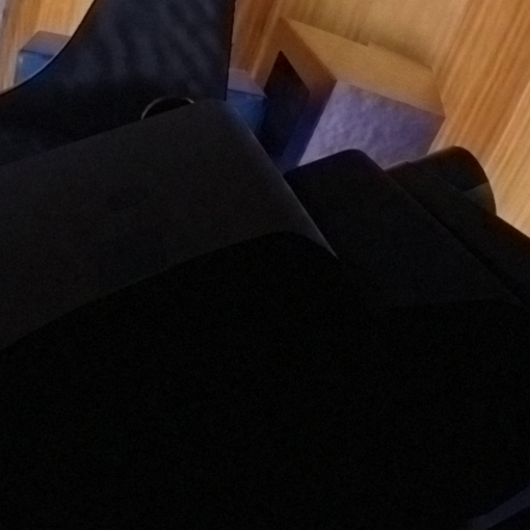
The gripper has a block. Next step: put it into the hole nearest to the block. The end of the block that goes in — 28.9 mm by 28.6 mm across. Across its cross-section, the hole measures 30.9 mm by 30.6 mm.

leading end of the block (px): (244, 132)
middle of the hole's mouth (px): (271, 122)
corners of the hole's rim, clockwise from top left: (280, 49), (310, 92), (259, 204), (240, 144)
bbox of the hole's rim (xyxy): [240, 49, 310, 204]
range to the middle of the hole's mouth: 14.0 cm
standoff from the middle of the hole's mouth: 2.7 mm
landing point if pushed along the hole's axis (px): (253, 135)
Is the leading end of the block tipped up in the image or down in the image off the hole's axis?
up
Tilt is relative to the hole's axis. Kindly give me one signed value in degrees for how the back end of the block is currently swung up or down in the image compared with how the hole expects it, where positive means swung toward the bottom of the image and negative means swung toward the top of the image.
+5°
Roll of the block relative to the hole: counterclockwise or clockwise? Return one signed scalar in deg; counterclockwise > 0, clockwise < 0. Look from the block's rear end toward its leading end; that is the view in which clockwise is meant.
7
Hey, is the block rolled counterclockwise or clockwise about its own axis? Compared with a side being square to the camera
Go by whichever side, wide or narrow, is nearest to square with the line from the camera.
clockwise
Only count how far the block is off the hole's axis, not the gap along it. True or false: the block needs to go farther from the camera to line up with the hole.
False
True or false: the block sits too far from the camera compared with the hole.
True
